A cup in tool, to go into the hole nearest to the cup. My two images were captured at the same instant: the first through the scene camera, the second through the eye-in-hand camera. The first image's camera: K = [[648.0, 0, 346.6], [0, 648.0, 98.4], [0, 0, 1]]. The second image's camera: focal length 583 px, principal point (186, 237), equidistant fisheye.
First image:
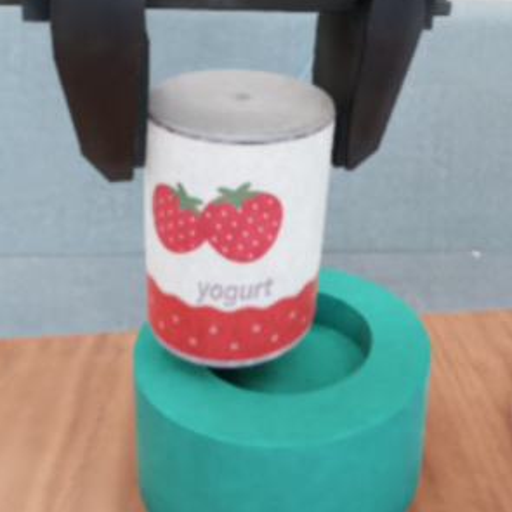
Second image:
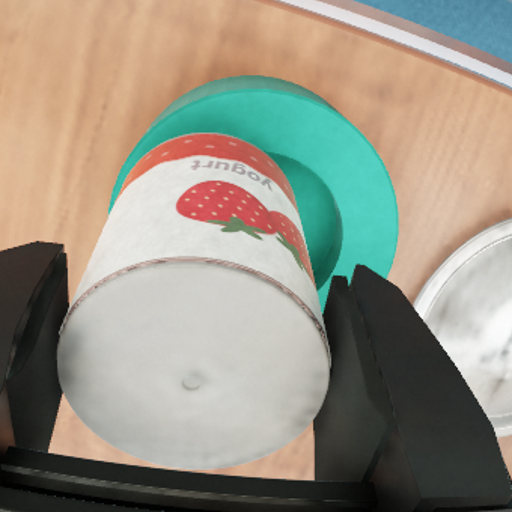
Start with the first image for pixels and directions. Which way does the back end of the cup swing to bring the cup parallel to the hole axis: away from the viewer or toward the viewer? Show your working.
If it were straight, the cup would be seen about 58° from end-on
It's seen about 52° from end-on
Its back end leans 58 - 52 = 6° toward the viewer, so its leading end points away from the viewer
Final answer: Away
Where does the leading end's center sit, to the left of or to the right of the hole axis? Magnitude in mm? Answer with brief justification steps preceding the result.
Leading end at (232, 308), hole at (285, 334)
Gap along the axis ≈ 5.7 mm
Pushed straight in, it lands at (232, 327)
Its miss has a component of 52.7 px to the left
Scale that way ≈ 3.77 px/mm
Offset = 52.7 / 3.77 = 14.0 mm
Final answer: 14.0 mm left
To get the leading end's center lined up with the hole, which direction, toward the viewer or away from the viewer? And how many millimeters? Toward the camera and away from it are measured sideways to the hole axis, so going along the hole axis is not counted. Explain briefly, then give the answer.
The first image: leading end at (232, 308), hole at (285, 334)
The second image: leading end at (207, 215), hole at (254, 238)
Let g be the gap along the axis, d the offset away from the first image's camera, and s the offset to the right in the first image
s ≈ -14.0 mm
In the first image it looks 6.5 mm out along the axis: 0.83 g + 0.56 d + 0.03 s = 6.5
In the second image it looks -6.7 mm out along the axis: 0.37 g - 0.84 d + 0.41 s = -6.7
Solving: g = 5.8 mm, d = 3.7 mm
Final answer: 3.7 mm toward
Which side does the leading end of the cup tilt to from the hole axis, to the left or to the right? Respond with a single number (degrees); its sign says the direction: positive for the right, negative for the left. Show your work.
Leading end at (232, 308)
50 mm back along its center line: (240, 137)
If it were straight, that would be at (233, 129)
The difference has a component of 7.6 px to the right
At about 4.14 px/mm, that's 7.6 / 4.14 = 1.8 mm
Its back end leans asin(1.8 / 50) = 2° that way, so its leading end points to the left
Final answer: -2
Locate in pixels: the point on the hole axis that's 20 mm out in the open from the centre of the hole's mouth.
(287, 266)
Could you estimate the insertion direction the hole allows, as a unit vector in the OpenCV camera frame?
[-0.05, 0.97, 0.24]
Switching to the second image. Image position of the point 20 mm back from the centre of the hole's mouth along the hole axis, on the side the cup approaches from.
(257, 271)
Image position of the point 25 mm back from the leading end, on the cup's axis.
(202, 268)
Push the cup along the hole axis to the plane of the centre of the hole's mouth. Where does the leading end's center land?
(208, 208)
